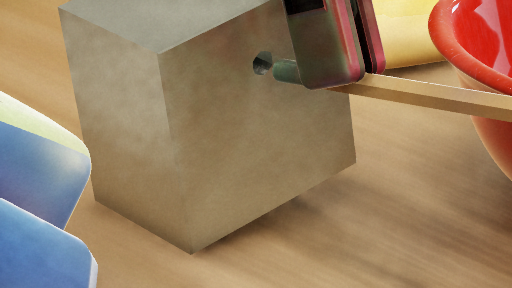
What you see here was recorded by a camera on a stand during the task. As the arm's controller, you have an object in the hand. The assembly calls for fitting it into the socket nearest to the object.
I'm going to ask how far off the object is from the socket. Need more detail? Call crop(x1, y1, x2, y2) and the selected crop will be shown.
crop(210, 20, 310, 120)
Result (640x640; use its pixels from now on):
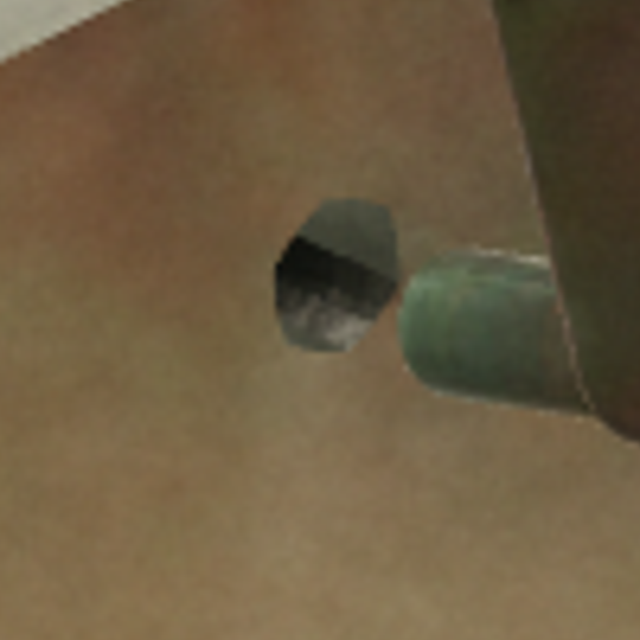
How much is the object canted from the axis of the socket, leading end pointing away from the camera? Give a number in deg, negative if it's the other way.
4
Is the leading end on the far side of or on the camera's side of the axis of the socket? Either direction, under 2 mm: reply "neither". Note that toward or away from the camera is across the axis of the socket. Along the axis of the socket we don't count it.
Camera's side
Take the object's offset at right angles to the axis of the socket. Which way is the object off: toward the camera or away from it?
Toward the camera, 4.0 mm.
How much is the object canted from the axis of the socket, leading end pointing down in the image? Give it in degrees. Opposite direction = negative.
10
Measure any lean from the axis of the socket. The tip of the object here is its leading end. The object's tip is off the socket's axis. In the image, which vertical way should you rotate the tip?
Up
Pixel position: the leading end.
[445, 320]
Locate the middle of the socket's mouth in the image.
[337, 275]
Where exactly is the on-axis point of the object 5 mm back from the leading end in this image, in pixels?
[518, 332]
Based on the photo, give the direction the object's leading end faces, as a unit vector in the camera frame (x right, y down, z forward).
[-0.65, -0.14, 0.75]
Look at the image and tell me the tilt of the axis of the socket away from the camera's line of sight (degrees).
45
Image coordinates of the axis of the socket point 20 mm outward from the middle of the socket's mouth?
[622, 403]
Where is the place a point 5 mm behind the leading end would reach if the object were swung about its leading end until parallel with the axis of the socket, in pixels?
[517, 352]
